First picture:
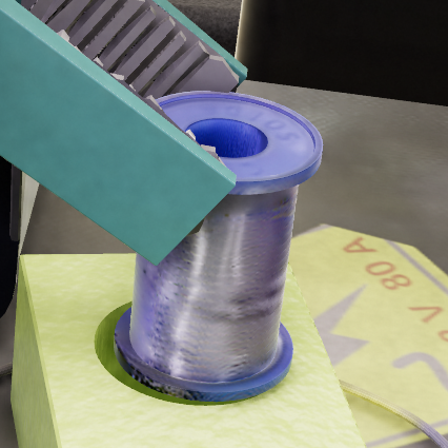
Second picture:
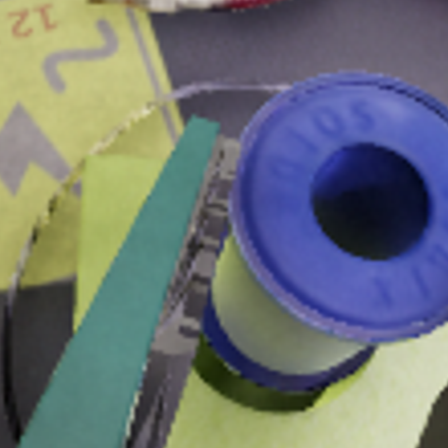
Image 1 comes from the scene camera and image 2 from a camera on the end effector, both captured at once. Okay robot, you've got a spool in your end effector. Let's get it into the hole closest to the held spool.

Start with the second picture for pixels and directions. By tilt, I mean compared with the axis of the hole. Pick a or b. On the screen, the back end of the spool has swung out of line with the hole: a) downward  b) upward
a
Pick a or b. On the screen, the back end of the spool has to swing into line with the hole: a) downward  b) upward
b
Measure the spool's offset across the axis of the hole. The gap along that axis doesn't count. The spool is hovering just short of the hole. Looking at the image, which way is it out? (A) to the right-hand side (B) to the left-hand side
A
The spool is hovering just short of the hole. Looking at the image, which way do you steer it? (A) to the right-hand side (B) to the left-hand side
B
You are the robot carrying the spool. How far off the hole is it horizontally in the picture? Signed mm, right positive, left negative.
+2 mm
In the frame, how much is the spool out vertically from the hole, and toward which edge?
2 mm, toward the top edge
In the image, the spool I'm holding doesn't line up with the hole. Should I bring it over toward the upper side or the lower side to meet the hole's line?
lower
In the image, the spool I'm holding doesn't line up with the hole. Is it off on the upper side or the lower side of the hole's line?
upper
